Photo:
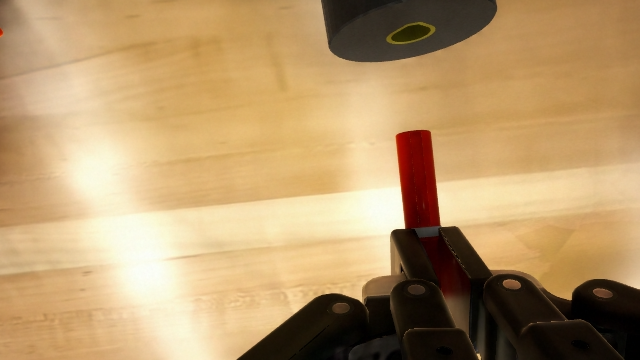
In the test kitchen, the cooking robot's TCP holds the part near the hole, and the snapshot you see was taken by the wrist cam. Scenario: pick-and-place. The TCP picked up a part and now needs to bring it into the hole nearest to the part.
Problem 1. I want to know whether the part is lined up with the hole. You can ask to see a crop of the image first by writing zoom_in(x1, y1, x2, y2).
zoom_in(280, 0, 620, 340)
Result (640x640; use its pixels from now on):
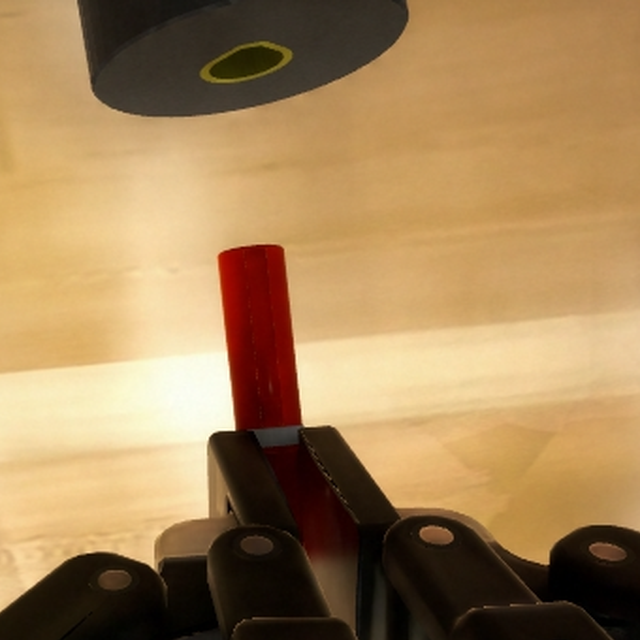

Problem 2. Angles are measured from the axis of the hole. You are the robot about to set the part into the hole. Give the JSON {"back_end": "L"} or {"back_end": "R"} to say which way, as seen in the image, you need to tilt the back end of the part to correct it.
{"back_end": "R"}

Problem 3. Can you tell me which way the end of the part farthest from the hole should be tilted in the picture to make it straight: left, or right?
Right
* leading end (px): (250, 250)
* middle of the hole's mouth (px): (246, 62)
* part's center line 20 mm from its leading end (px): (262, 366)
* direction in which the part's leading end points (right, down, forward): [-0.09, -0.99, 0.09]
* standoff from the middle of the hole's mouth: 32 mm
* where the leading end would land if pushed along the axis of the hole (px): (218, 69)
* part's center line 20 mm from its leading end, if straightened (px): (271, 365)
